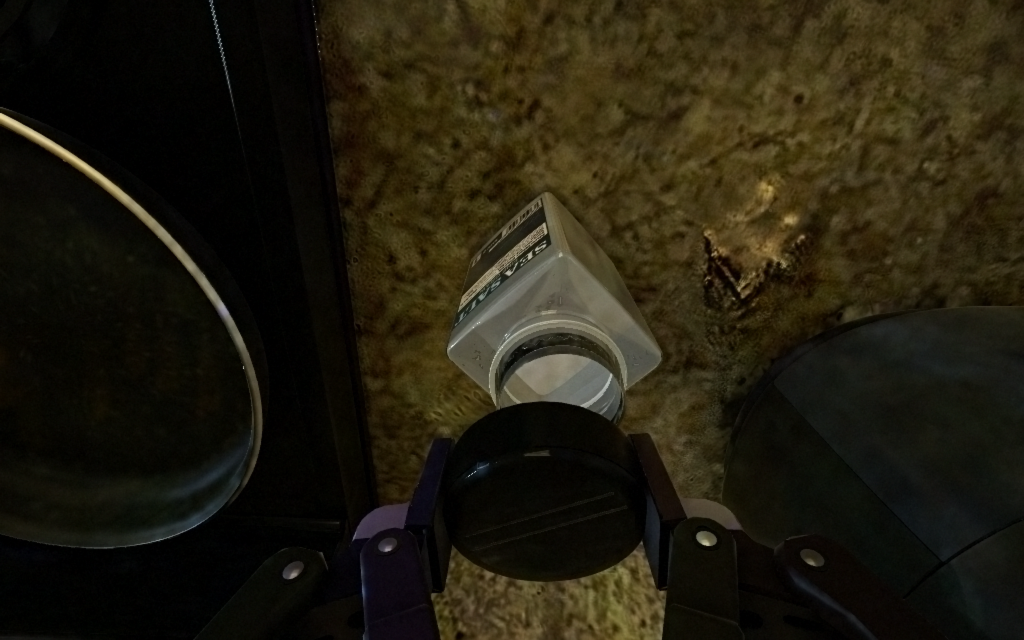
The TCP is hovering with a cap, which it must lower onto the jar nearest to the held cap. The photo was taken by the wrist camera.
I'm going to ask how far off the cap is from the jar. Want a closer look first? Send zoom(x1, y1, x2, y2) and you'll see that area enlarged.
zoom(350, 260, 730, 640)
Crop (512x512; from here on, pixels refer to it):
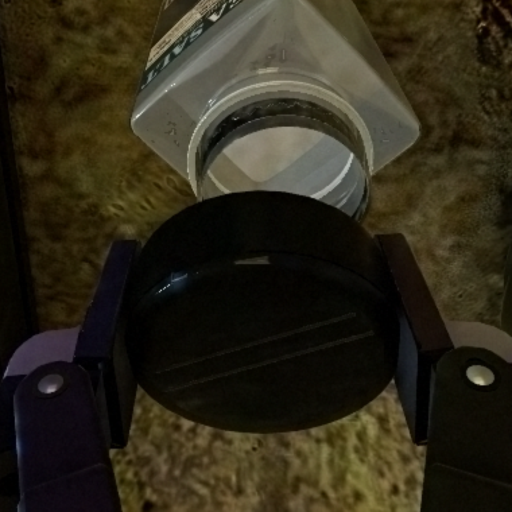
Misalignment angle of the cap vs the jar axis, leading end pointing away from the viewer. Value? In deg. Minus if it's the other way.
-5
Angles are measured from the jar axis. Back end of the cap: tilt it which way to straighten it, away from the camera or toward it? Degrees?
Toward the camera, 5°
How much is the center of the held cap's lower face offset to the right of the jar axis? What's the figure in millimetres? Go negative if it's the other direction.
-8
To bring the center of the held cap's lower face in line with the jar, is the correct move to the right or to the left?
Right
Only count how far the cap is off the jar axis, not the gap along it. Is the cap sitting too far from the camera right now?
No
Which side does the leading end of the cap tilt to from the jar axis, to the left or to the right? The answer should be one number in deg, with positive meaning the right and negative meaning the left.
+1
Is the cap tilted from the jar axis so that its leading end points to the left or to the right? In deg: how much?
1° right
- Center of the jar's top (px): [284, 197]
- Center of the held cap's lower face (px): [259, 281]
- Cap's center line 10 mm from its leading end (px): [261, 320]
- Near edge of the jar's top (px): [277, 121]
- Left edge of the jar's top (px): [196, 205]
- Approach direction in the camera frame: [0.01, -0.45, 0.89]
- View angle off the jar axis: 38°
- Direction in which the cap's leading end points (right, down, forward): [0.02, -0.53, 0.85]
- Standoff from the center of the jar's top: 35 mm
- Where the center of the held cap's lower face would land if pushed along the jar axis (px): [253, 185]
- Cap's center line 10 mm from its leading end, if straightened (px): [261, 316]
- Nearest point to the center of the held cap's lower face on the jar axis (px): [297, 295]
